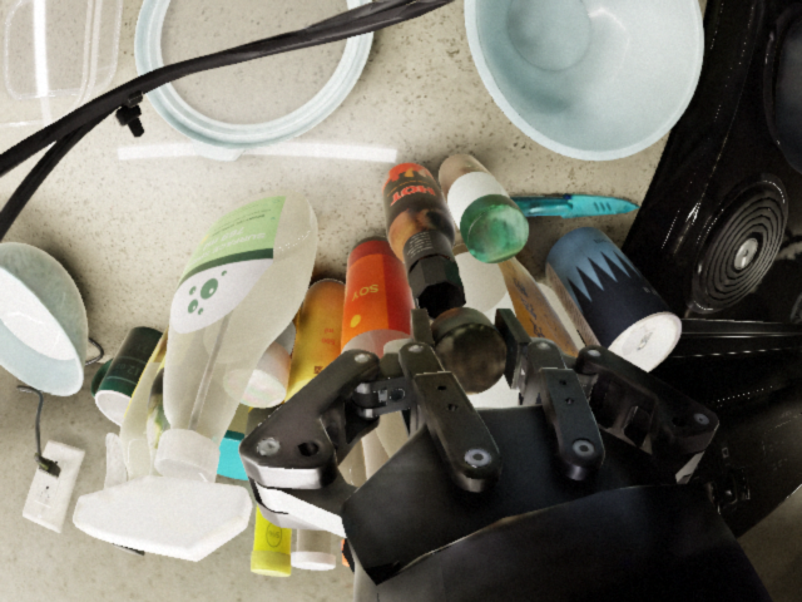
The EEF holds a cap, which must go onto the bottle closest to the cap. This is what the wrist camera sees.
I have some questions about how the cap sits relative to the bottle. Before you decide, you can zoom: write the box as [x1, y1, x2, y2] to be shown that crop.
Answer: [370, 240, 570, 440]
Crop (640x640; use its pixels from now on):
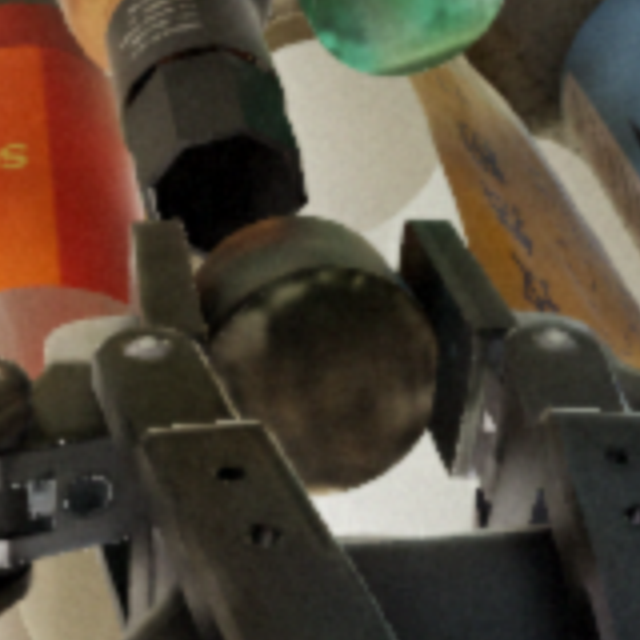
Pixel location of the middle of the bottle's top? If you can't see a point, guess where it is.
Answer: [225, 195]
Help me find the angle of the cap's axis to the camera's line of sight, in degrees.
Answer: 24 deg
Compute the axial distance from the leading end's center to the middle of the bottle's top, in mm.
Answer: 25 mm
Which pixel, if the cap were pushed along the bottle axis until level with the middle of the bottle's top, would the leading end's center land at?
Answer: [260, 212]
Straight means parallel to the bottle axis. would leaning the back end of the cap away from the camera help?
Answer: yes
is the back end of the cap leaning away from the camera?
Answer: no
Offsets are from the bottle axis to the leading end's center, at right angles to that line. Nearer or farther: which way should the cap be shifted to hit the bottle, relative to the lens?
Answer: Nearer
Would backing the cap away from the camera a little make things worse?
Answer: Yes
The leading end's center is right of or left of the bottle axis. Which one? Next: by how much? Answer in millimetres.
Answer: right, 5 mm
